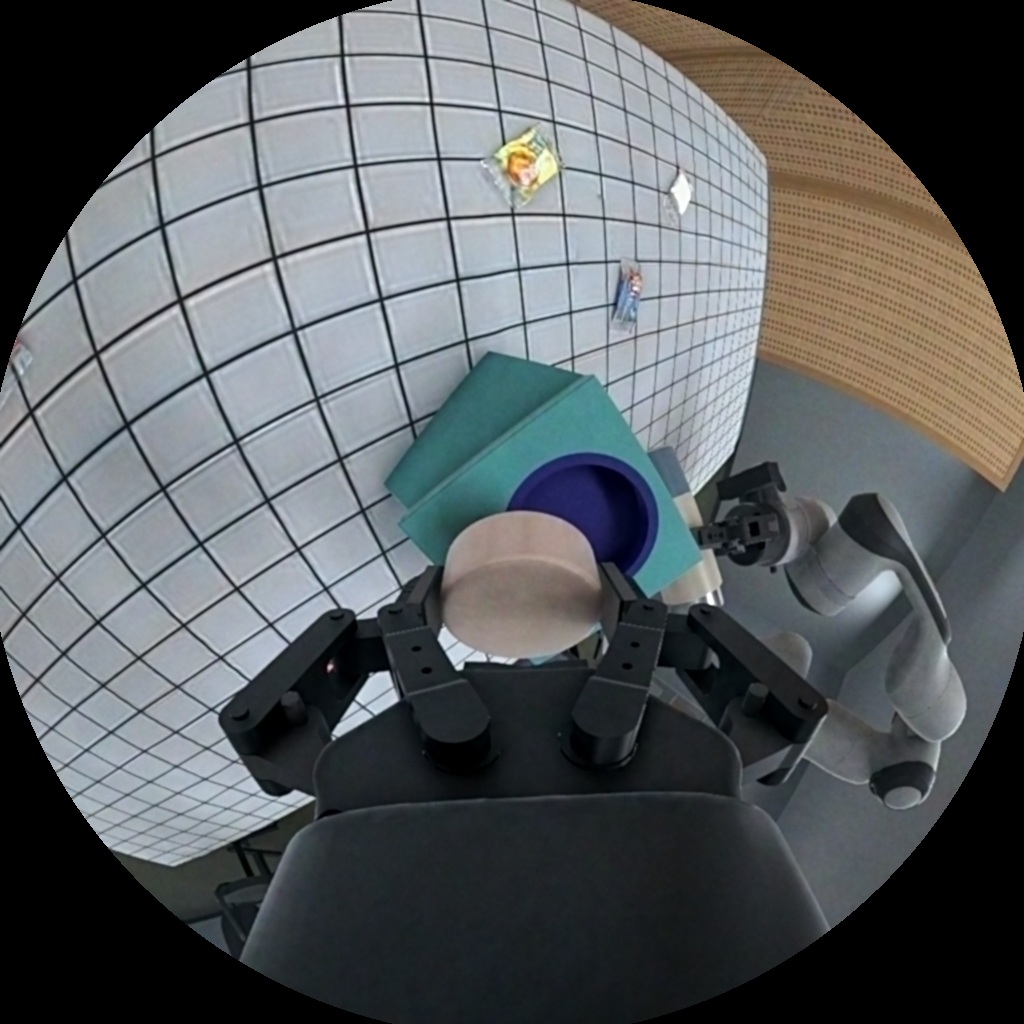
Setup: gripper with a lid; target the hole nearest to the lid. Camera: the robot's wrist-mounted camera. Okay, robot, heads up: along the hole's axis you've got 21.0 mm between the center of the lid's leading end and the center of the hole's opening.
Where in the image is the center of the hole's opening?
(583, 532)

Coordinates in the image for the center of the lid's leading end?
(520, 570)

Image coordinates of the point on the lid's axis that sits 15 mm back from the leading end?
(521, 596)

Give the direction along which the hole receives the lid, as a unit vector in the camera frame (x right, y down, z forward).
[-0.01, -0.35, 0.94]

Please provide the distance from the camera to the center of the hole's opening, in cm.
17.5 cm

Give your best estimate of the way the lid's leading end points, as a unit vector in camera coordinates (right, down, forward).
[-0.01, -0.59, 0.80]

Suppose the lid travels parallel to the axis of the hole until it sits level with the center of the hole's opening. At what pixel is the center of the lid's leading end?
(519, 548)

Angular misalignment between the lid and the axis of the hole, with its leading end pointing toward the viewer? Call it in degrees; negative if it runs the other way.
15

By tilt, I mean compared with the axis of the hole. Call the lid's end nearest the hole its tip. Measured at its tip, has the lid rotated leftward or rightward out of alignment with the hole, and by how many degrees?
Rightward, 4°

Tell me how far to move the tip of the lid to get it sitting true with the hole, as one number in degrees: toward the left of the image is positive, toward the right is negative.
4°
